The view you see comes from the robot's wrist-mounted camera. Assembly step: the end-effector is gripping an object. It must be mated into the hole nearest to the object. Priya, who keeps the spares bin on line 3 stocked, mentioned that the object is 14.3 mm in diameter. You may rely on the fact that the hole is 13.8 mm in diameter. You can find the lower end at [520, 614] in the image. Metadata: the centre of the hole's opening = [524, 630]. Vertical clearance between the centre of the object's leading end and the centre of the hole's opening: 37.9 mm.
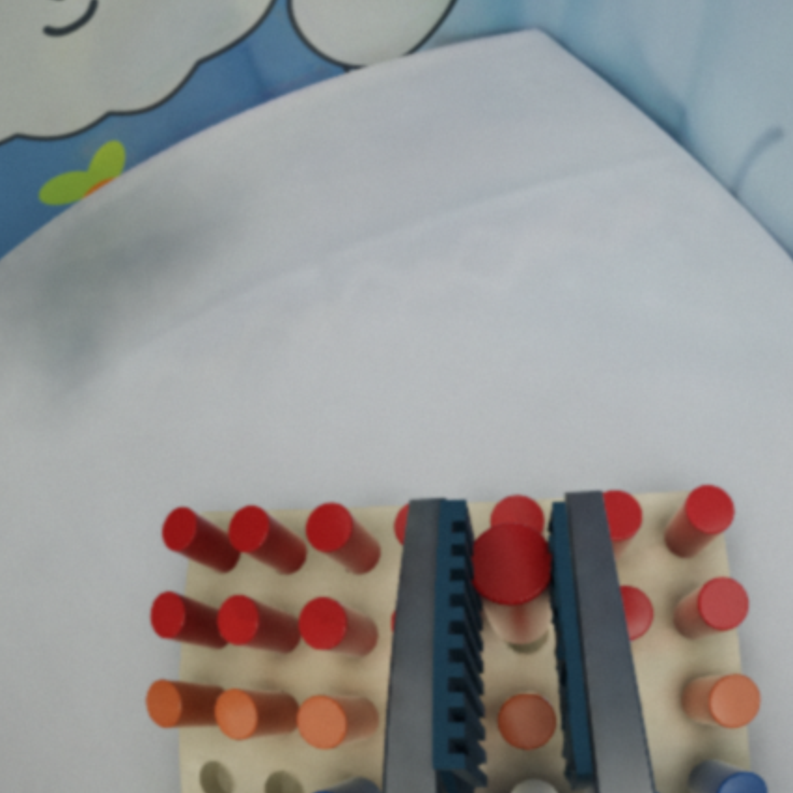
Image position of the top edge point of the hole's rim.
[525, 608]
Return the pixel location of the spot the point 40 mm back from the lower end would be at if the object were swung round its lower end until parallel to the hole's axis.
[510, 582]
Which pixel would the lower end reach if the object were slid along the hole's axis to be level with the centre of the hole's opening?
[525, 630]
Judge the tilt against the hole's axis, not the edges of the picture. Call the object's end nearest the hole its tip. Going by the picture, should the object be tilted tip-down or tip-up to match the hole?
tip-up
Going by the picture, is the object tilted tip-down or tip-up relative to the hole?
tip-down
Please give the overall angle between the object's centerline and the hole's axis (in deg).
5°
